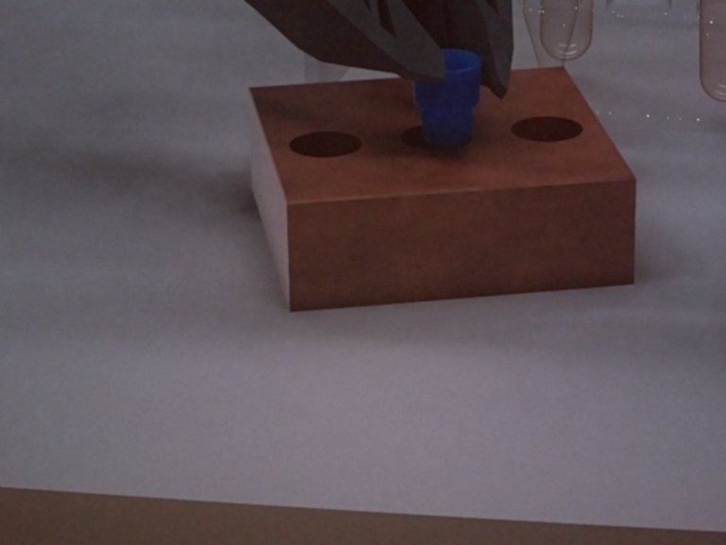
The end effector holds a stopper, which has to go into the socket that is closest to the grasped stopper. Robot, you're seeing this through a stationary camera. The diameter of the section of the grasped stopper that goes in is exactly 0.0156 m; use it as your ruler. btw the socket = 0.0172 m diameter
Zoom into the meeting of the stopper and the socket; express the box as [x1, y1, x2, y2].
[340, 60, 500, 220]
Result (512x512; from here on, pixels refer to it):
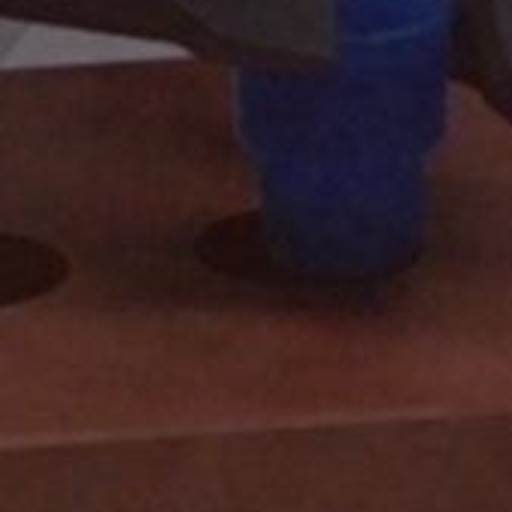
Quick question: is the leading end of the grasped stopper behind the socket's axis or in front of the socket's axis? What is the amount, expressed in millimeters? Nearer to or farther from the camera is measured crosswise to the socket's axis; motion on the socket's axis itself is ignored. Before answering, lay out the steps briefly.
Leading end at (342, 254), socket at (308, 245)
Gap along the axis ≈ 2.3 mm
Pushed straight in, it lands at (343, 283)
Its miss has a component of 38.5 px toward the viewer
Scale that way ≈ 4.82 px/mm
Offset = 38.5 / 4.82 = 8.0 mm
So: In front, 8.0 mm
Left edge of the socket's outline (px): (192, 246)
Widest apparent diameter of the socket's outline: 232 px
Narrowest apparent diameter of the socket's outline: 82 px
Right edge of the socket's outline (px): (425, 244)
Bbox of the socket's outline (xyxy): [192, 204, 425, 286]
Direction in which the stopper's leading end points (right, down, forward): [0.02, 0.91, 0.41]
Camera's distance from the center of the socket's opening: 67.6 cm
